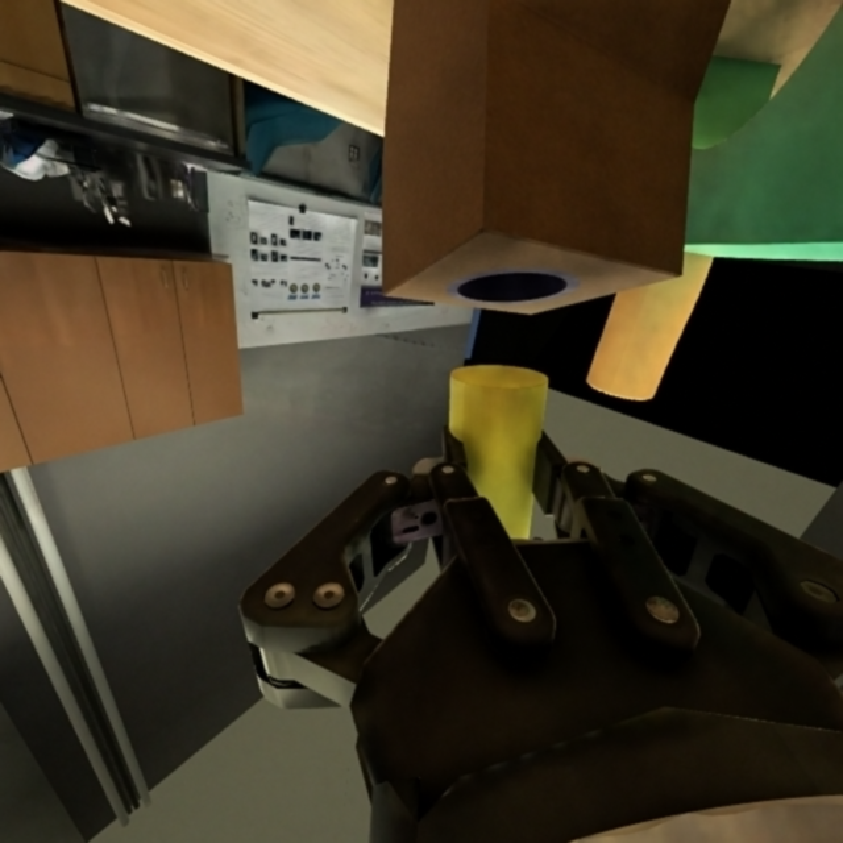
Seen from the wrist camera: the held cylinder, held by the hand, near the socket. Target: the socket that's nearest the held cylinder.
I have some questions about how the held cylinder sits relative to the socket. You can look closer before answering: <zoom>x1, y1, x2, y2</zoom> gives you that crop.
<zoom>350, 190, 720, 560</zoom>
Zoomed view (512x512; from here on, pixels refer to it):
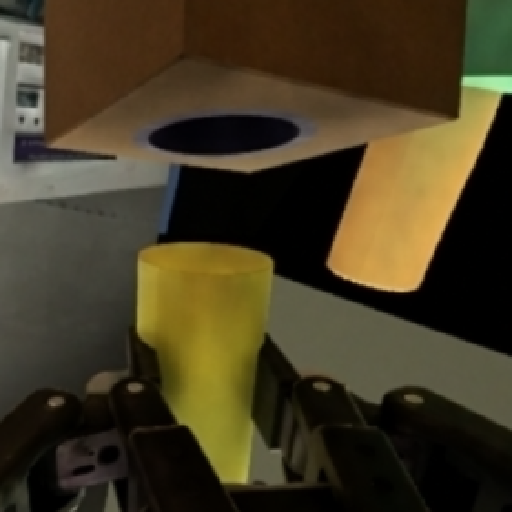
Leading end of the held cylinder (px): (204, 256)
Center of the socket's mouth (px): (221, 138)
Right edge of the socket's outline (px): (301, 134)
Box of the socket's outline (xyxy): [148, 114, 299, 155]
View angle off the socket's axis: 76 deg
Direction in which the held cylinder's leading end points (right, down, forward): [0.01, -0.94, -0.35]
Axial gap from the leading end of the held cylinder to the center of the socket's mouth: 32.7 mm
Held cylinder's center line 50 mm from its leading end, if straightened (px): (199, 427)
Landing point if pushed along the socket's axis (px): (207, 138)
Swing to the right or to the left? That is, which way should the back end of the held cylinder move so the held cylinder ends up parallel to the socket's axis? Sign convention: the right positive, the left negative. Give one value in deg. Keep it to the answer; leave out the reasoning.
+3
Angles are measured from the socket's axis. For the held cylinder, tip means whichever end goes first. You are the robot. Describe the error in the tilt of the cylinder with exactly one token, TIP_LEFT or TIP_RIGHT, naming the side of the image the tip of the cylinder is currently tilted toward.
TIP_RIGHT
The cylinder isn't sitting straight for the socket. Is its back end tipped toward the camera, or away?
Away
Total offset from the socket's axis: 3.8 mm
